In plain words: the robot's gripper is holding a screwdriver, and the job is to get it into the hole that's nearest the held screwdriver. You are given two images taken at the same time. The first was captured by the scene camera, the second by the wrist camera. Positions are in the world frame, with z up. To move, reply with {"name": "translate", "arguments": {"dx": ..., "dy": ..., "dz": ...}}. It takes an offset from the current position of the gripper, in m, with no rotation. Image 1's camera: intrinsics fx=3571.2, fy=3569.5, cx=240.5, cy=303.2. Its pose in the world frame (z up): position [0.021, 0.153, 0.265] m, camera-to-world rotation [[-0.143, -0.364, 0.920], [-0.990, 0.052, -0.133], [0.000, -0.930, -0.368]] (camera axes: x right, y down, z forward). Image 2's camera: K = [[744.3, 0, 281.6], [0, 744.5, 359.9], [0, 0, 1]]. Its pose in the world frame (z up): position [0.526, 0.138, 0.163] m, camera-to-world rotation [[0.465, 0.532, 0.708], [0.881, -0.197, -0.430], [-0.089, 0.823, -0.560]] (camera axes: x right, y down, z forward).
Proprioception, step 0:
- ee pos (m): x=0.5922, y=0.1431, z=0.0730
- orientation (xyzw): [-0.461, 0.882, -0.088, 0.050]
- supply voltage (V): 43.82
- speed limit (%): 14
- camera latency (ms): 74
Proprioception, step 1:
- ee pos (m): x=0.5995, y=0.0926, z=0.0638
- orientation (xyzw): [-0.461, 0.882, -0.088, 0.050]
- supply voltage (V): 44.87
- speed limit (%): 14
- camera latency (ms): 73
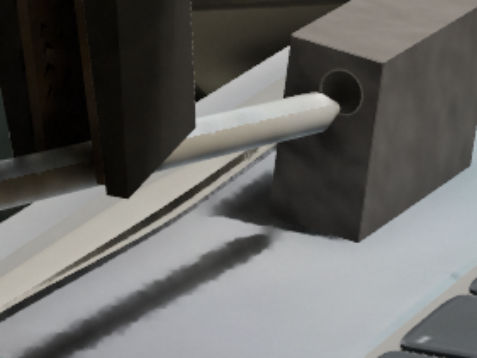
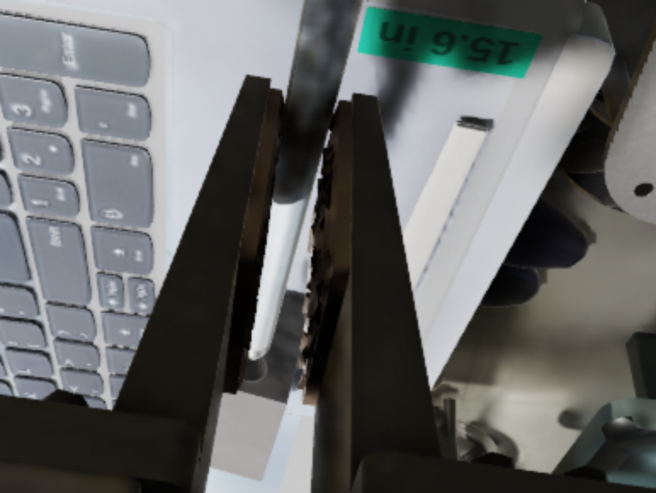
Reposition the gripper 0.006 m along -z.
{"name": "translate", "arguments": {"dx": 0.0000, "dy": 0.0000, "dz": -0.0060}}
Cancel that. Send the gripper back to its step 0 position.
{"name": "translate", "arguments": {"dx": -0.0073, "dy": 0.0505, "dz": 0.0092}}
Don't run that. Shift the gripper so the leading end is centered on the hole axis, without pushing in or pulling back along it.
{"name": "translate", "arguments": {"dx": -0.0001, "dy": -0.0002, "dz": 0.0026}}
